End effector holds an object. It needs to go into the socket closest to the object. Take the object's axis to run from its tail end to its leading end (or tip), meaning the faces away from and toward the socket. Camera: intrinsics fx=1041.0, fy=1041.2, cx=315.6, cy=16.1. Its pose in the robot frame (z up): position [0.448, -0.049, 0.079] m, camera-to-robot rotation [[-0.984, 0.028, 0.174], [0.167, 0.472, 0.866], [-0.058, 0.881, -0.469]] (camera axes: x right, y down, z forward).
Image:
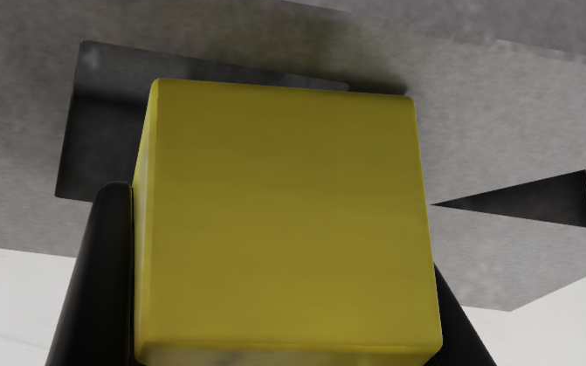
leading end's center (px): (243, 193)
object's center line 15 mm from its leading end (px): (245, 305)
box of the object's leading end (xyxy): [114, 73, 416, 276]
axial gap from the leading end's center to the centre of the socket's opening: 5.4 mm
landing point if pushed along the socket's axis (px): (247, 155)
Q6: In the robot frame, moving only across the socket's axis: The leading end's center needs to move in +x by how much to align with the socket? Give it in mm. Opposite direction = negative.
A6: +8.9
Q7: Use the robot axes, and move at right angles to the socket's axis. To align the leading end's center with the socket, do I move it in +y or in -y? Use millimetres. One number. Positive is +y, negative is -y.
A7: -2.2
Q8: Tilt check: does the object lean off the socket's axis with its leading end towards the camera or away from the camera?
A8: away
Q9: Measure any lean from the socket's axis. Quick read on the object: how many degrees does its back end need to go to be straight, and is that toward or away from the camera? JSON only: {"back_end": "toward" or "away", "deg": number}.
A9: {"back_end": "away", "deg": 7}
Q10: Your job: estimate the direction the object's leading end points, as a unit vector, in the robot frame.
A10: [0.12, 0.09, -0.99]
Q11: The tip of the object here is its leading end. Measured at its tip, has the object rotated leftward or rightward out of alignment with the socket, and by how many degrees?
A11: Leftward, 5°
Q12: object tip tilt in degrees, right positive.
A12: -5
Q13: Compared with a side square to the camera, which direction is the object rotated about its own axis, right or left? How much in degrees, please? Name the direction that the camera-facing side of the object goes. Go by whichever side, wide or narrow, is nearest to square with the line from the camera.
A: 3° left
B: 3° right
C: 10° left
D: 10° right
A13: D
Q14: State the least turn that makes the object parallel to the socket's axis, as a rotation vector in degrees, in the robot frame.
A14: [-5, 7, 0]
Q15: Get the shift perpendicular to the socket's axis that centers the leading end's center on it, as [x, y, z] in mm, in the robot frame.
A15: [8.9, -2.2, 0.0]
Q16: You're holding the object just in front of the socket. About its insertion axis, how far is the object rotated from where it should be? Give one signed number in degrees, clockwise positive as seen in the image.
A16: -2°
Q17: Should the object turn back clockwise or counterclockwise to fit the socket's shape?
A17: clockwise
